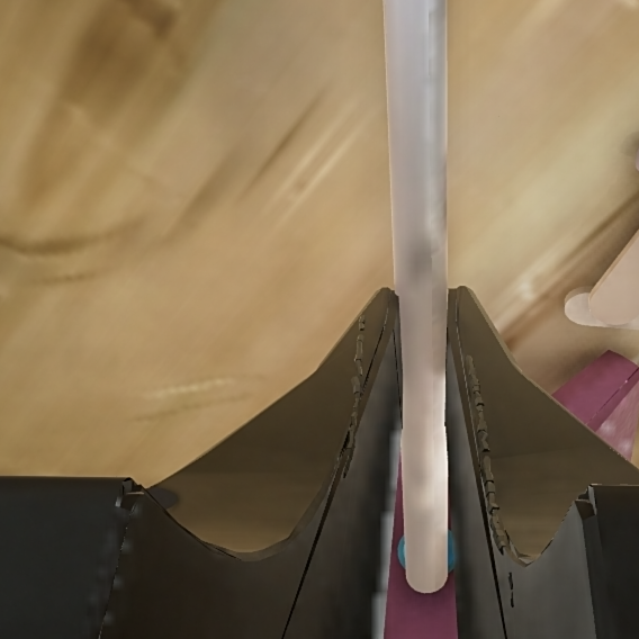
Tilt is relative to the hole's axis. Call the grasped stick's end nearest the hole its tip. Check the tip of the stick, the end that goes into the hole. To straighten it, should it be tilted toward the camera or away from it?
Away from it
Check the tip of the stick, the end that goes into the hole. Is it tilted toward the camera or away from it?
Toward the camera
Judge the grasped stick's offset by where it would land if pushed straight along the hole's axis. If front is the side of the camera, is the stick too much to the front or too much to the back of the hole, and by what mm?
Too much to the front, 6.2 mm.
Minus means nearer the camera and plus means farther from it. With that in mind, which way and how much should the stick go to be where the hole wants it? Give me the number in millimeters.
+6.2 mm
